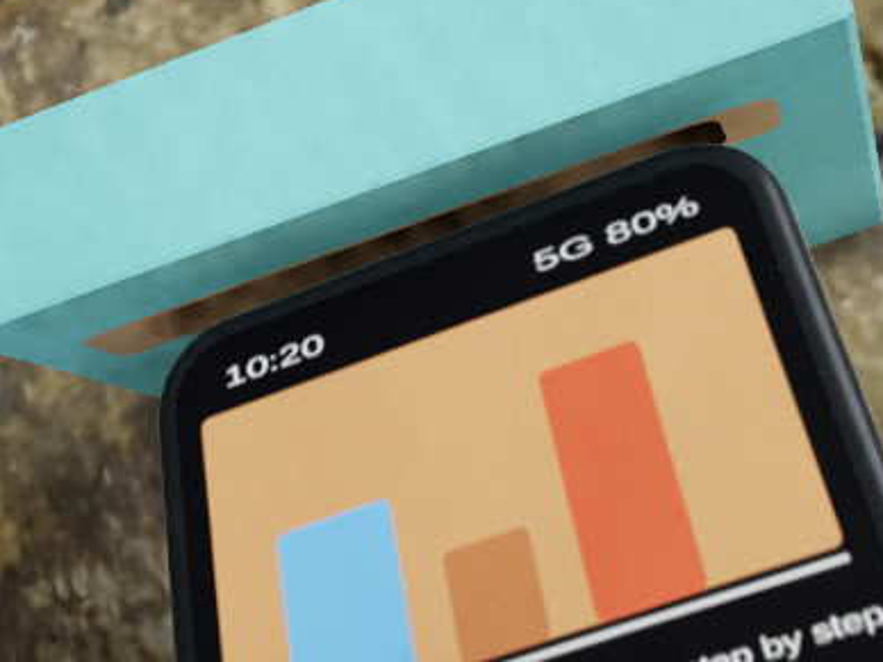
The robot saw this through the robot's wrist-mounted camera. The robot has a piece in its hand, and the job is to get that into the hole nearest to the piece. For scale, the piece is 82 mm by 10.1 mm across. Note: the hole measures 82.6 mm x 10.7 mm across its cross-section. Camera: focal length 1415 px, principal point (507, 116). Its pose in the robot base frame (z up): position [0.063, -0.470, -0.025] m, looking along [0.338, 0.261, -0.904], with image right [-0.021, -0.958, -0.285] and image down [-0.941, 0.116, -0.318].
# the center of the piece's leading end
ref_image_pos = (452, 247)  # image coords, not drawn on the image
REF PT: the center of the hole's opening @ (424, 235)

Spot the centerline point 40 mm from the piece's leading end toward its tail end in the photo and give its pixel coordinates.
(520, 558)
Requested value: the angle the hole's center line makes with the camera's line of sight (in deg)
71°
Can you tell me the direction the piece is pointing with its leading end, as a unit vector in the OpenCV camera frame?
[-0.21, -0.80, 0.57]
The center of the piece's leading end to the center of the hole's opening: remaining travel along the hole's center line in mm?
5.1 mm
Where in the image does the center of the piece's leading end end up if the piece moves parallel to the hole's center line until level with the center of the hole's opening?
(442, 210)
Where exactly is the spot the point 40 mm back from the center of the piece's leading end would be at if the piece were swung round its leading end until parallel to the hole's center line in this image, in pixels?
(534, 569)
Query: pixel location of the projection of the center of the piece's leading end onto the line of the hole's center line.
(433, 271)
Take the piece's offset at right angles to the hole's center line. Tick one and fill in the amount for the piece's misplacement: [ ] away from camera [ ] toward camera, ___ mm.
Toward camera, 7.8 mm
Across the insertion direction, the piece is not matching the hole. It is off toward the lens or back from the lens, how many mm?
Toward the lens, 7.8 mm.
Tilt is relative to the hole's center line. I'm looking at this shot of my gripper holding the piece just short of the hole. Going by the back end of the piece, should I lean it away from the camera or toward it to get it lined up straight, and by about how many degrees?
Away from the camera, 11°
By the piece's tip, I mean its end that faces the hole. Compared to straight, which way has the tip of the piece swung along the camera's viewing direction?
Away from the camera
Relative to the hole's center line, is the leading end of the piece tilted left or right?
Right
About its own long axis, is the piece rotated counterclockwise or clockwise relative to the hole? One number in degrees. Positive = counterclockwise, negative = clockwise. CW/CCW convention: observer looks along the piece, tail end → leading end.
1
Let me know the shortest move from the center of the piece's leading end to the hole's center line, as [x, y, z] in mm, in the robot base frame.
[-1.2, 4.8, -6.7]
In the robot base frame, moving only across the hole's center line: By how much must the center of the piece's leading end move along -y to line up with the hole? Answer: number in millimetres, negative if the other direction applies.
-4.8
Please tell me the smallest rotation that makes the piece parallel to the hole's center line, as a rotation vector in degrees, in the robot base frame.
[3, -11, -1]
